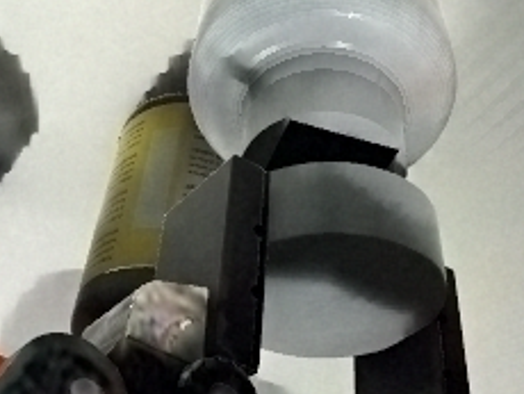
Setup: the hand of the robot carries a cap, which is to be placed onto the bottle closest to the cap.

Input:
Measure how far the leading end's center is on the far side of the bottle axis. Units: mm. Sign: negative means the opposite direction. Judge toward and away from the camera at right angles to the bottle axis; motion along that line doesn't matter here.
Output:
3.4
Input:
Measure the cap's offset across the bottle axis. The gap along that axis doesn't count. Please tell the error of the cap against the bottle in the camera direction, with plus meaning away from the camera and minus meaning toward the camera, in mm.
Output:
+3.4 mm
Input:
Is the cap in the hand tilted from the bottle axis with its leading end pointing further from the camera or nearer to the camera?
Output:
nearer
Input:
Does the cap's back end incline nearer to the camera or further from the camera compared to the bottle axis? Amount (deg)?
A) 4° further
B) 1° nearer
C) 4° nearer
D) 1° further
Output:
A
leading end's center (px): [326, 235]
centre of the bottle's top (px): [323, 174]
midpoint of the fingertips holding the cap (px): [315, 239]
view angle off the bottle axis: 45°
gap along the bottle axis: 12.1 mm
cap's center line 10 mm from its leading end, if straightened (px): [327, 280]
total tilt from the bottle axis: 4°
